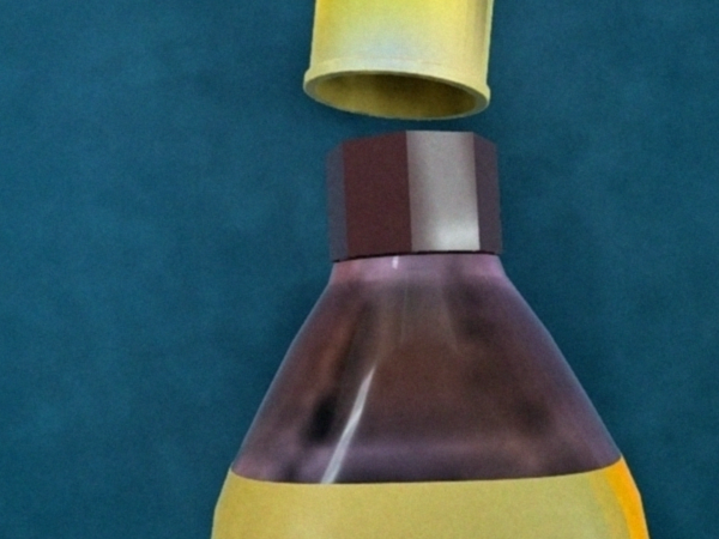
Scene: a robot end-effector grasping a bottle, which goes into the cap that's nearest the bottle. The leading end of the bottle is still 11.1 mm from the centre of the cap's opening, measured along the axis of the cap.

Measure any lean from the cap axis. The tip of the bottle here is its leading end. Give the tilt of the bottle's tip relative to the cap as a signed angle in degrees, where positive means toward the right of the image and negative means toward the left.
-8°
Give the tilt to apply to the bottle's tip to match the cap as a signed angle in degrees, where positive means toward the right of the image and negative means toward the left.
+8°
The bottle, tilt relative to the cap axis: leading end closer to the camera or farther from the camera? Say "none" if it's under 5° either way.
none
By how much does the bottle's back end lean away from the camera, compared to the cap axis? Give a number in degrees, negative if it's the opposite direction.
-1
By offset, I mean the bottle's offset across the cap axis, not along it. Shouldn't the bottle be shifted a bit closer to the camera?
No
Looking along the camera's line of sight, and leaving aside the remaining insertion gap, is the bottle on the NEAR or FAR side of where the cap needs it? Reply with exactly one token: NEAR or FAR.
NEAR
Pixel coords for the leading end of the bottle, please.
(409, 149)
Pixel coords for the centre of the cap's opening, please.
(395, 97)
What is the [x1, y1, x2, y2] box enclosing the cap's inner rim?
[314, 73, 476, 117]
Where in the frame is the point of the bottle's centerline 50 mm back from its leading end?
(424, 465)
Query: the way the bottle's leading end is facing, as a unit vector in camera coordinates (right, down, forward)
[-0.04, -1.00, 0.06]
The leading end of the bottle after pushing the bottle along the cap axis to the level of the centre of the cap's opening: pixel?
(415, 80)
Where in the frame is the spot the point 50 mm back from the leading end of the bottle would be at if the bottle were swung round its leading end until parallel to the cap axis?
(382, 463)
